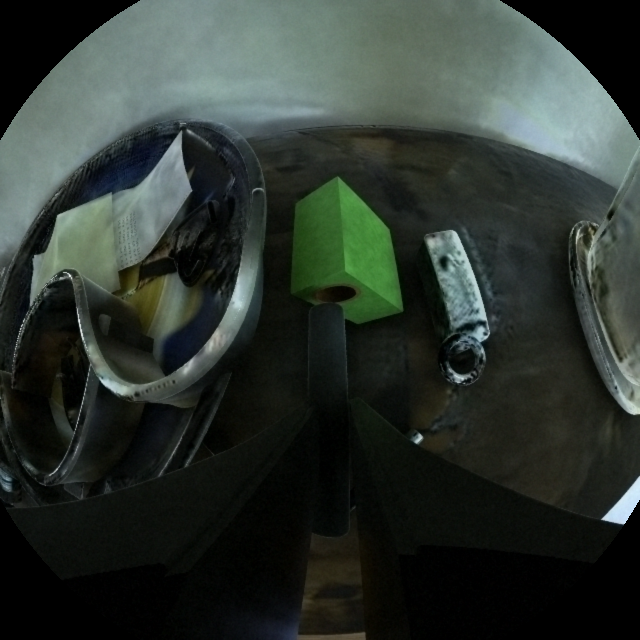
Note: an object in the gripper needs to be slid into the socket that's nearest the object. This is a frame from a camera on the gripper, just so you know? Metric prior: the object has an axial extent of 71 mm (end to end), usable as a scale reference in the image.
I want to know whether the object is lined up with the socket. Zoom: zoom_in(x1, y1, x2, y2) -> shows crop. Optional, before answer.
zoom_in(220, 230, 430, 440)
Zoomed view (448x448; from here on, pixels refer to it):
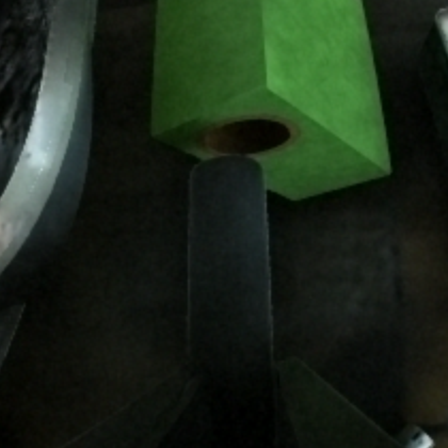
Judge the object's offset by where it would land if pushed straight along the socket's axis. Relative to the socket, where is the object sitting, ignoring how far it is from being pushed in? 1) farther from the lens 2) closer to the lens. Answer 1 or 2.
2
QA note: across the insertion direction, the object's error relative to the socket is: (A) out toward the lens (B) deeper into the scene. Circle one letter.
A
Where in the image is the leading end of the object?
[226, 164]
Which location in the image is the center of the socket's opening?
[247, 138]
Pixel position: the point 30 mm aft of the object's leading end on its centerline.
[230, 369]
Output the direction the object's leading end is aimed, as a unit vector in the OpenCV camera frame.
[-0.01, -0.94, 0.35]
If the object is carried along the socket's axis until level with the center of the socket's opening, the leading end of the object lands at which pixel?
[226, 129]
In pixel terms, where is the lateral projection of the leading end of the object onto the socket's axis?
[248, 171]
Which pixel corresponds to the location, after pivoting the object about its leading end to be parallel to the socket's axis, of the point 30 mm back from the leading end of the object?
[230, 369]
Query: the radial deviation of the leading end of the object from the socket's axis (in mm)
4.6 mm
